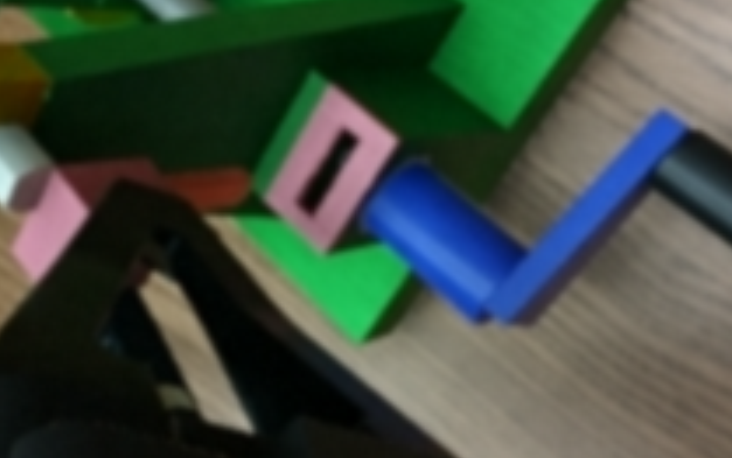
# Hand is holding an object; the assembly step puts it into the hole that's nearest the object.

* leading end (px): [230, 211]
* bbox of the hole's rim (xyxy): [295, 124, 359, 216]
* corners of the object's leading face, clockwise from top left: [247, 167], [259, 180], [213, 252], [203, 239]
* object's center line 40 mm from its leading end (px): [74, 233]
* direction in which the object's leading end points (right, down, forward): [0.73, -0.07, 0.68]
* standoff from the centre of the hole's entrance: 30.0 mm
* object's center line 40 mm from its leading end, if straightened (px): [77, 234]
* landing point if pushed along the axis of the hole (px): [320, 197]
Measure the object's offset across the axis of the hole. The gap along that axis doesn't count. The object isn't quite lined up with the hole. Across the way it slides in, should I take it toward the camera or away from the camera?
toward
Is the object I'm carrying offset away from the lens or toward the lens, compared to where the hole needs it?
It's offset away from the lens.
